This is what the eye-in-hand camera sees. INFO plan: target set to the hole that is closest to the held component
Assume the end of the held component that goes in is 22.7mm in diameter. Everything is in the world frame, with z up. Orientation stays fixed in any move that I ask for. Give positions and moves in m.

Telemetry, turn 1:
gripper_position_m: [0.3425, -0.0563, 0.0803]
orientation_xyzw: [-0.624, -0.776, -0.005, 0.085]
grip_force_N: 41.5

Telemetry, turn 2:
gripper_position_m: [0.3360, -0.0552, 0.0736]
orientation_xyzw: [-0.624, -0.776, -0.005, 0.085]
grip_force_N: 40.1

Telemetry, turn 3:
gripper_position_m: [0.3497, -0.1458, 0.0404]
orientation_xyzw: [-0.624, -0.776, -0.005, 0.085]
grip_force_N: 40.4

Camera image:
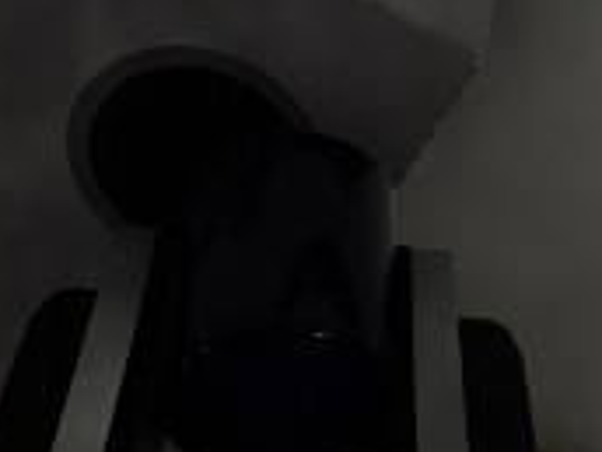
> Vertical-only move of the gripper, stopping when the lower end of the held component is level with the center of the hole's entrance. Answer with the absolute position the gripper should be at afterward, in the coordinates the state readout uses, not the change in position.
[0.3497, -0.1458, 0.0337]

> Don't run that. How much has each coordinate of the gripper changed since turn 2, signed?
[0.0137, -0.0906, -0.0332]

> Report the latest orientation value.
[-0.624, -0.776, -0.005, 0.085]
